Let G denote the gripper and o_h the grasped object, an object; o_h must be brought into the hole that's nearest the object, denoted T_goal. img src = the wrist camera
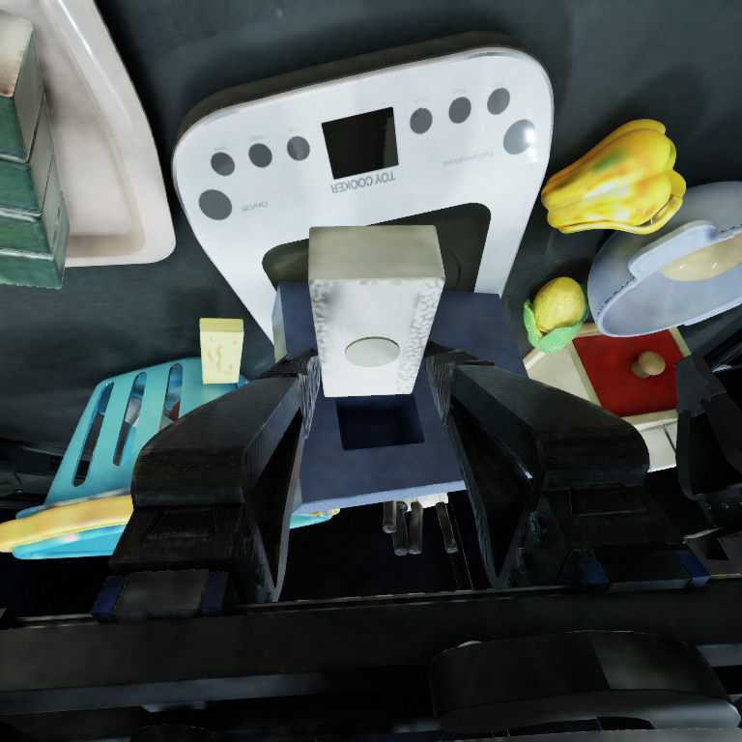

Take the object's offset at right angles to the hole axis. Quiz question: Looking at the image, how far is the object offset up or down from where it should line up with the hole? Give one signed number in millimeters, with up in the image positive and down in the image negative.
+10.4 mm
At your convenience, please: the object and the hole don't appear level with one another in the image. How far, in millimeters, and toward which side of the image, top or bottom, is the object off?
Toward the top, 10.4 mm
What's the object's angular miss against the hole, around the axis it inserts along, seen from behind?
7 degrees clockwise
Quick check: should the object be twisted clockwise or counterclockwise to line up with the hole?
counterclockwise
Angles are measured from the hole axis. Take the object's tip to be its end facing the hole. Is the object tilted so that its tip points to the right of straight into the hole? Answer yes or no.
yes
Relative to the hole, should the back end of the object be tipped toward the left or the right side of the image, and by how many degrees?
Toward the right side, 16 degrees
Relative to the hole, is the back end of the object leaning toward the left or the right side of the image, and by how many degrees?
Toward the left side, 16 degrees
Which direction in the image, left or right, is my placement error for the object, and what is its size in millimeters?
Left, 14.9 mm
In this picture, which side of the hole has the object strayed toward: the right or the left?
It has strayed toward the left.
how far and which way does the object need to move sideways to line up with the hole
14.9 mm right
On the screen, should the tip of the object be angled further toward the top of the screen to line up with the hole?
Yes
